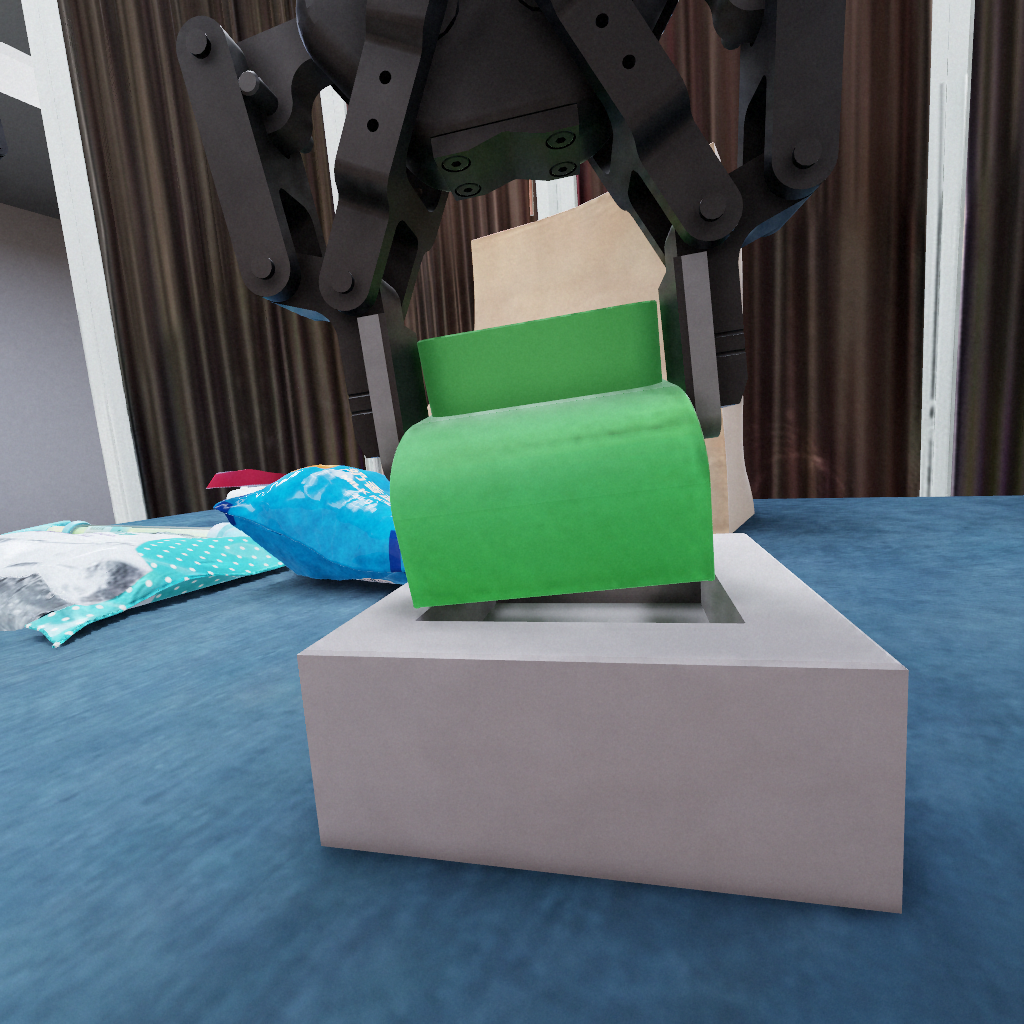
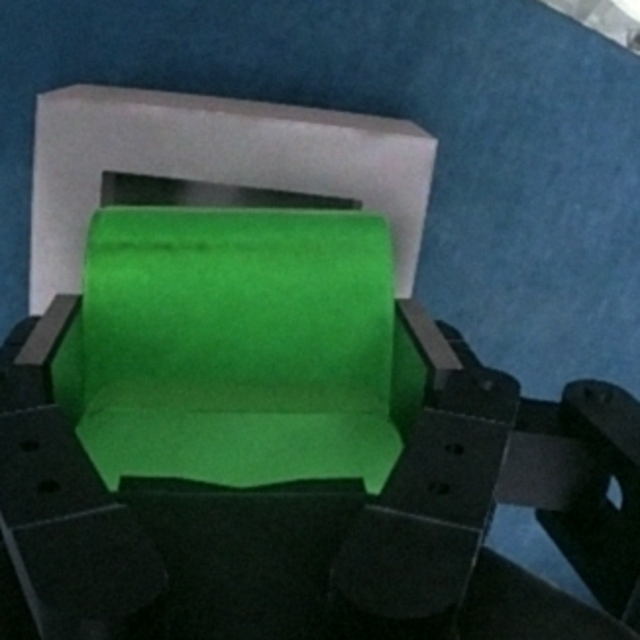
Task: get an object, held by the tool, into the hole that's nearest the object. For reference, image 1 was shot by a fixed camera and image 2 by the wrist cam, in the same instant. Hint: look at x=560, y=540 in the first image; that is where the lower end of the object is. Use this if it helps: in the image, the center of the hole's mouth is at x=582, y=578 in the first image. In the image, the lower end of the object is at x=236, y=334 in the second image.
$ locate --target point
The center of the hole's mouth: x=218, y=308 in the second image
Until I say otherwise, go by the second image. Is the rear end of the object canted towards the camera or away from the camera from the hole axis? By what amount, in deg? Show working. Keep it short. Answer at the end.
If it were straight, the object would be seen about 24° from end-on
It's seen about 13° from end-on
Its rear end leans 24 - 13 = 11° towards the camera, so its leading end points away from the camera
=> towards, 11 degrees
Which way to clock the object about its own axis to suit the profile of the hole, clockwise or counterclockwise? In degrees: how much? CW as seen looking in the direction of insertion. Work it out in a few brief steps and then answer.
Across its leading end, its midline runs from x=110, y=331 to x=361, y=335
Matched to the hole, that would run from x=110, y=320 to x=360, y=346
So it's rolled about 5° counterclockwise
=> clockwise, 5 degrees
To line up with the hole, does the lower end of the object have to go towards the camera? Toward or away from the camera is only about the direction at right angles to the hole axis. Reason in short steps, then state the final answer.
The second image: leading end at x=236, y=334, hole at x=218, y=308
The first image: leading end at x=560, y=540, hole at x=582, y=578
Let g be the gap along the axis, d the offset away from the second image's camera, and s the offset to the right in the second image
s ≈ 5.6 mm
In the second image it looks 5.5 mm out along the axis: 0.37 g + 0.93 d - 0.04 s = 5.5
In the first image it looks 10.3 mm out along the axis: 0.97 g + 0.25 d + 0.05 s = 10.3
Solving: g = 9.7 mm, d = 2.3 mm
=> yes
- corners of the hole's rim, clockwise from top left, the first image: x=414, y=621, x=492, y=554, x=699, y=549, x=745, y=623
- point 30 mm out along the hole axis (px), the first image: x=576, y=462
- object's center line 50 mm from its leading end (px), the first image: x=533, y=342
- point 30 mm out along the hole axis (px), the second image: x=207, y=357
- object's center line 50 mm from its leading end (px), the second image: x=238, y=394
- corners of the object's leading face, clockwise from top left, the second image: x=109, y=205, x=366, y=210, x=355, y=452, x=112, y=449
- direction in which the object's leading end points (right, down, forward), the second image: [-0.02, -0.08, 1.00]
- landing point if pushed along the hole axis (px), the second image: x=238, y=319
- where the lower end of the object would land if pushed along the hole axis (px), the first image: x=563, y=576
